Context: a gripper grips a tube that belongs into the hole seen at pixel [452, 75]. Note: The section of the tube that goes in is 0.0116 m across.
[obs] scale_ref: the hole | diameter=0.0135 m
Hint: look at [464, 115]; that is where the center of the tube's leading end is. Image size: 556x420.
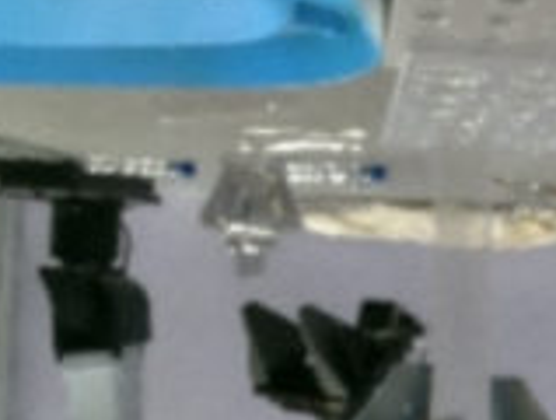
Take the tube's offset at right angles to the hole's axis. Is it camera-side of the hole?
No.
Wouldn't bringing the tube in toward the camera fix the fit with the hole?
Yes
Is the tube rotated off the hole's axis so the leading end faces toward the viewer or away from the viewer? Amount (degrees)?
away, 17°
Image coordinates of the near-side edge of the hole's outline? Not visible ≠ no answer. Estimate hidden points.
[452, 66]
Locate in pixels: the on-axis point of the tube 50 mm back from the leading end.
[460, 359]
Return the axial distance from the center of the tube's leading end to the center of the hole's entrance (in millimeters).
5.9 mm
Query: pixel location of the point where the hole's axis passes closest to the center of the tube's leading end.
[450, 105]
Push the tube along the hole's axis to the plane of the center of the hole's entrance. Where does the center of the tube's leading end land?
[465, 86]
